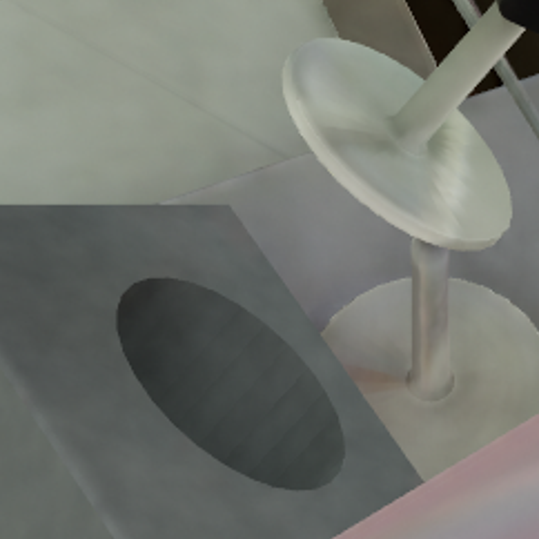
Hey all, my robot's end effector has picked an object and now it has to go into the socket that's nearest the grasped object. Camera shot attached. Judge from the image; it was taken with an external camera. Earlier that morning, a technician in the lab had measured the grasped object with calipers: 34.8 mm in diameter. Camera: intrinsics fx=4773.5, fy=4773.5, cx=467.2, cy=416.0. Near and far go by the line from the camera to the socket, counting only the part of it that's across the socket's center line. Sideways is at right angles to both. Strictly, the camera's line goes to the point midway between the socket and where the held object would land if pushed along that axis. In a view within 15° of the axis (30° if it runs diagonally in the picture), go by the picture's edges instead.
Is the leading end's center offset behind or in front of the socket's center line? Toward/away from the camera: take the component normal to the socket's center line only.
Behind
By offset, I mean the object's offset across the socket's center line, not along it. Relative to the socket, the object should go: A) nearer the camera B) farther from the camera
A
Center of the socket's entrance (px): [231, 382]
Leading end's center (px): [392, 149]
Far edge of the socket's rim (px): [276, 332]
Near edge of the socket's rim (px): [185, 435]
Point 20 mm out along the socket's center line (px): [325, 278]
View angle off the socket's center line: 61 degrees
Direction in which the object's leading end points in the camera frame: [-0.60, 0.65, 0.46]
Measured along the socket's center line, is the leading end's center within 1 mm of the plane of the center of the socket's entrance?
No
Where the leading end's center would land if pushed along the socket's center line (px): [234, 326]
